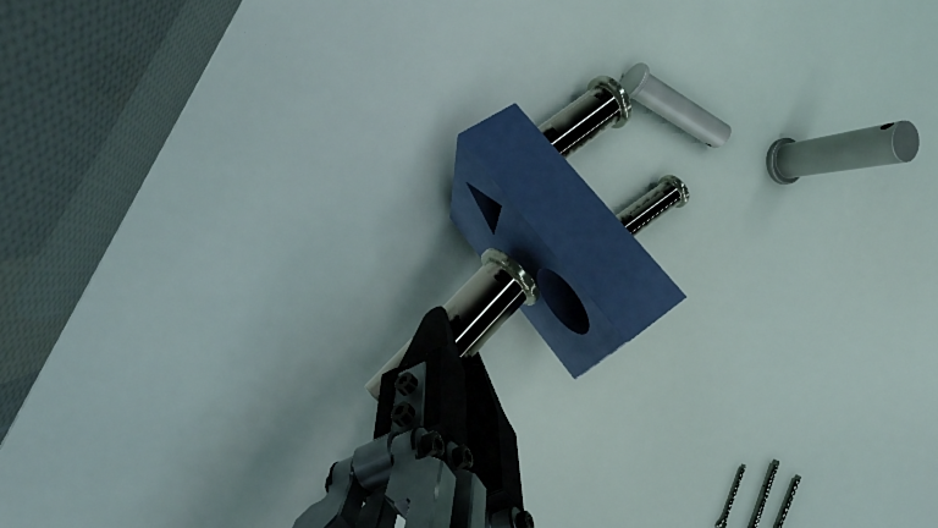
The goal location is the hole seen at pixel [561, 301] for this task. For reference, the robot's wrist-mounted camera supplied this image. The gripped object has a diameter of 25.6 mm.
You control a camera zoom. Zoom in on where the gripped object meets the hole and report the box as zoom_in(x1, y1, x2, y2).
zoom_in(370, 140, 620, 390)
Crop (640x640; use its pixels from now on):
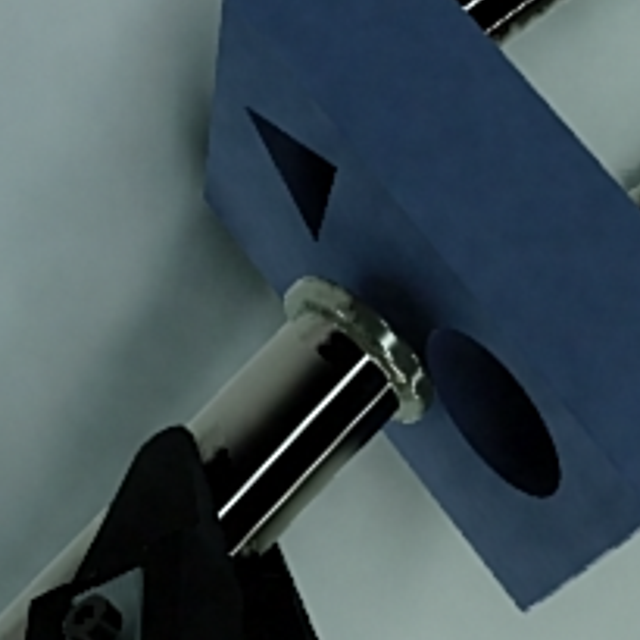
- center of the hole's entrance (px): (490, 413)
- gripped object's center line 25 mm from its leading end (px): (247, 466)
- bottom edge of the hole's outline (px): (548, 496)
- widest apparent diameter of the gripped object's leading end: 182 px
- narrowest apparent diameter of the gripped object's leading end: 56 px
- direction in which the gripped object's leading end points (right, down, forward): [0.68, -0.68, 0.26]
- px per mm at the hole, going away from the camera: 2.8
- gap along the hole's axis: 6 mm
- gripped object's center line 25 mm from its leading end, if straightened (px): (223, 435)
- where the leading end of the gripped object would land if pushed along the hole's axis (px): (398, 319)
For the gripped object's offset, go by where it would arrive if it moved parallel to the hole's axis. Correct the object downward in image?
Yes
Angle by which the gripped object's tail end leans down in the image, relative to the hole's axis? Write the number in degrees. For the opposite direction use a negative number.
12
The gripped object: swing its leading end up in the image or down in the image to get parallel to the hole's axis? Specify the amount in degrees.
down, 12°
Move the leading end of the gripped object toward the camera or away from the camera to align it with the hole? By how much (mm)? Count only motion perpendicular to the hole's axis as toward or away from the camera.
toward, 8 mm
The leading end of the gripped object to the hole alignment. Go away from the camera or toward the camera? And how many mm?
toward, 8 mm
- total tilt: 12°
